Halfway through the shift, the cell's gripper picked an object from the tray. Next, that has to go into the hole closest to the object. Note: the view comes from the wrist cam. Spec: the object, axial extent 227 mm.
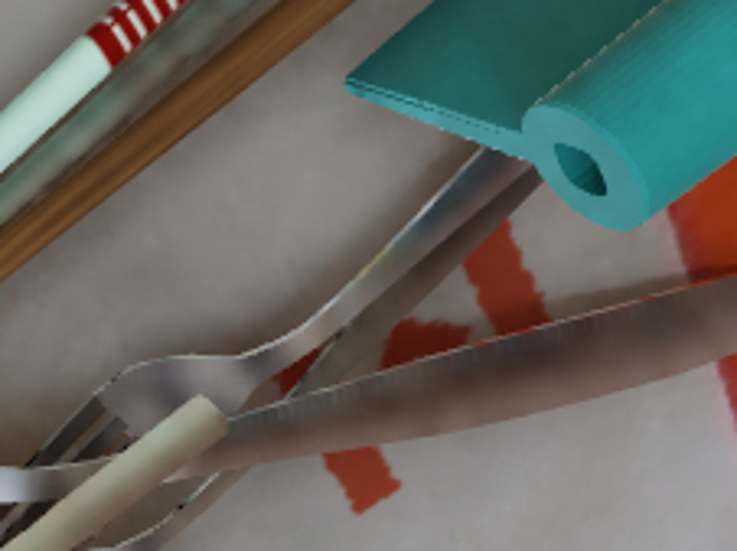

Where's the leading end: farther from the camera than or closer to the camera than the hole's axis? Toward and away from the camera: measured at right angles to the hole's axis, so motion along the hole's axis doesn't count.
Closer

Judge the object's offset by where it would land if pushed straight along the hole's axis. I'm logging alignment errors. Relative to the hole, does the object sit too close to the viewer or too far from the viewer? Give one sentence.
It sits too close to the viewer.

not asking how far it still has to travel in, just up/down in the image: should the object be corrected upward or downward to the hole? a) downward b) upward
a

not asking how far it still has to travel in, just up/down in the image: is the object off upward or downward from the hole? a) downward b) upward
b

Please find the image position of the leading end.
(216, 410)

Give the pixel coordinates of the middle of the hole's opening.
(580, 169)

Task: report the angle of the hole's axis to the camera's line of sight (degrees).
69.8°

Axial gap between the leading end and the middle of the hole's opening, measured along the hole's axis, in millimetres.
45.2 mm

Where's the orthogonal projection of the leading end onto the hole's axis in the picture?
(231, 437)

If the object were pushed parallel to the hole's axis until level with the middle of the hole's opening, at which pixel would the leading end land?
(581, 125)
